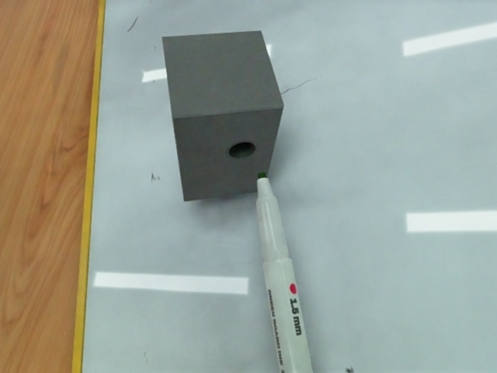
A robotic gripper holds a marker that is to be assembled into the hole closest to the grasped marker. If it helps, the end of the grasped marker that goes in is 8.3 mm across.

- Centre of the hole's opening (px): (242, 150)
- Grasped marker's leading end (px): (261, 173)
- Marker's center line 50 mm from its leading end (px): (286, 314)
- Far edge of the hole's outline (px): (244, 157)
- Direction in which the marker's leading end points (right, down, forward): [-0.15, -0.92, 0.35]
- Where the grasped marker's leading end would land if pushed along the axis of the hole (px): (254, 144)

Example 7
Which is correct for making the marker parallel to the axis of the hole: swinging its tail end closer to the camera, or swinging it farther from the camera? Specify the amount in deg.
Closer, 7°

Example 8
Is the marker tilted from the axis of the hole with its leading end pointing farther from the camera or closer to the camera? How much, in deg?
Closer, 7°

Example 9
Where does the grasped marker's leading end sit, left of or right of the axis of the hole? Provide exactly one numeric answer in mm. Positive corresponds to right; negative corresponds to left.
+5.1

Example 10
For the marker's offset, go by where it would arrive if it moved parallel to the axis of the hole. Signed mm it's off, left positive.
-5.1 mm

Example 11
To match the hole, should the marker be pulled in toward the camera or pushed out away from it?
Pushed out

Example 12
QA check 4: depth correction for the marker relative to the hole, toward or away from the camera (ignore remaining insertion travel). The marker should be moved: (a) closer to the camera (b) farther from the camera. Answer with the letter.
b

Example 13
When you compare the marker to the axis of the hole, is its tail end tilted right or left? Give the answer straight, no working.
Left
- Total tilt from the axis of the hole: 8°
